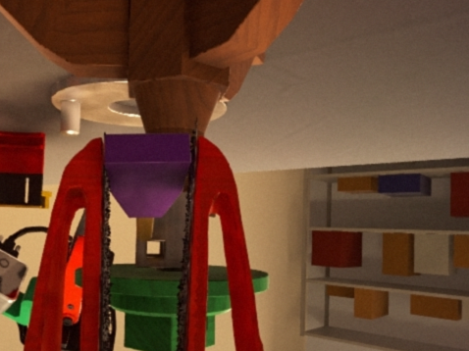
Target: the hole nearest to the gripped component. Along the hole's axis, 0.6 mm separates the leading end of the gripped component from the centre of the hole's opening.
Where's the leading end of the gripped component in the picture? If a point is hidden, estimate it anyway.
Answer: (144, 235)
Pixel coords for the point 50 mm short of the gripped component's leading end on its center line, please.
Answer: (145, 188)
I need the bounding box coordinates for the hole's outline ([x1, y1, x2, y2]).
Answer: [146, 240, 164, 259]
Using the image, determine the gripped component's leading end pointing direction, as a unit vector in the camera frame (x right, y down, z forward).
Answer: [-0.05, 0.28, 0.96]
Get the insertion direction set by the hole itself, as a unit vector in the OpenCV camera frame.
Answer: [-0.06, 0.04, 1.00]
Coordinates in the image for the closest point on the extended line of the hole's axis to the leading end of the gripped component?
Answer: (155, 250)
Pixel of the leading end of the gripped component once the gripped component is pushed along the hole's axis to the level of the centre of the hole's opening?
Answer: (144, 235)
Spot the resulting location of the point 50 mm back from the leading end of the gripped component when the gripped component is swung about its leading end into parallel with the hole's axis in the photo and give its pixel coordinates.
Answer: (147, 238)
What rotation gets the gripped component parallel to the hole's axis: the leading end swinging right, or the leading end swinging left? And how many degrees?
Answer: left, 0.4 degrees
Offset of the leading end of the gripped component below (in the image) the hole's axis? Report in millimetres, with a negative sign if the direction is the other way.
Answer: -5
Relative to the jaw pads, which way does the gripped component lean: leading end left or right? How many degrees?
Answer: right, 0.1 degrees
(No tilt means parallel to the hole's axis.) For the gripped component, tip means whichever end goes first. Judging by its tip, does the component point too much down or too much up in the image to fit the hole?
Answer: down
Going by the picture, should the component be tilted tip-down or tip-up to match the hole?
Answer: tip-up
